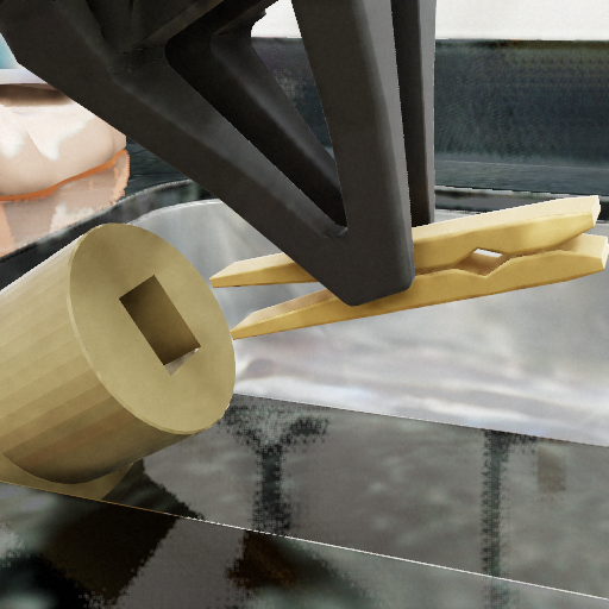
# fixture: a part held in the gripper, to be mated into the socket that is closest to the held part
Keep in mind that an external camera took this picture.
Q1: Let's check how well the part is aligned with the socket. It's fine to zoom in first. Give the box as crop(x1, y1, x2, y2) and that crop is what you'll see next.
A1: crop(20, 100, 350, 430)
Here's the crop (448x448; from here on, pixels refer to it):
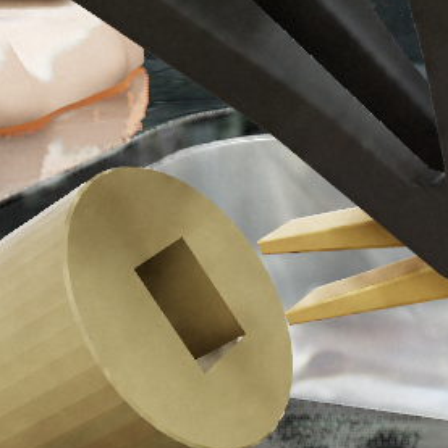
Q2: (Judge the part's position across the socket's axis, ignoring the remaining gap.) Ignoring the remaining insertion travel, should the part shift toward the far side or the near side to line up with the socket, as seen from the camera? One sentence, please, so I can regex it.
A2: It should shift toward the near side.
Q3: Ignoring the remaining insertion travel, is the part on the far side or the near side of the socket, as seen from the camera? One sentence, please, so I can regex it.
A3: It is on the far side.
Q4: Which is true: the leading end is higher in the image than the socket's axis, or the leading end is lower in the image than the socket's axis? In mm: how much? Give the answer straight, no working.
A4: 3 mm lower
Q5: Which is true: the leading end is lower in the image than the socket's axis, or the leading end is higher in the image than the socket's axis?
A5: Lower
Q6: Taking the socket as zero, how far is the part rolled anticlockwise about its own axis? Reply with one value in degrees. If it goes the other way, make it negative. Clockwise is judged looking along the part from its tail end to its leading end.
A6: -1
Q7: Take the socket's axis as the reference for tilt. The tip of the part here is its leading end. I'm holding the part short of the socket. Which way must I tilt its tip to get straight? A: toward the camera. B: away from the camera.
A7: A
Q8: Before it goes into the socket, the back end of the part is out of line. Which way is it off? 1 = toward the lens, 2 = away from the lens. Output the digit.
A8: 1
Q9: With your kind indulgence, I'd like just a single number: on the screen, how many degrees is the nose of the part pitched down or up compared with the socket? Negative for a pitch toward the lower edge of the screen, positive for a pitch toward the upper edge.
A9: +14°
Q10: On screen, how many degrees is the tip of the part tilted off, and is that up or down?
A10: 14°, up
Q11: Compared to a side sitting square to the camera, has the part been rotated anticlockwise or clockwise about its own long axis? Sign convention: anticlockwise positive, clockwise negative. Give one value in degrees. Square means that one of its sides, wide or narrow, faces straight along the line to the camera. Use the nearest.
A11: 16
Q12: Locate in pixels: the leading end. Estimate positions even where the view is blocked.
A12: (290, 271)
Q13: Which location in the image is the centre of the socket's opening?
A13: (192, 303)
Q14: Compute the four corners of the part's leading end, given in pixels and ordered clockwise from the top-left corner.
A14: (256, 241), (291, 219), (321, 299), (289, 325)
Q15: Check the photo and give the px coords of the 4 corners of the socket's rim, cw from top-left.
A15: (133, 268), (182, 236), (246, 333), (204, 374)
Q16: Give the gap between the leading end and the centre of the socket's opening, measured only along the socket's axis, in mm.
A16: 19
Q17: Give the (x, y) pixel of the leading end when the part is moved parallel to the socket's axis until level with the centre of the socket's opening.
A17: (209, 315)
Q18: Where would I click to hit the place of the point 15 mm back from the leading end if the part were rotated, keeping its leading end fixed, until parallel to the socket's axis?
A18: (361, 233)
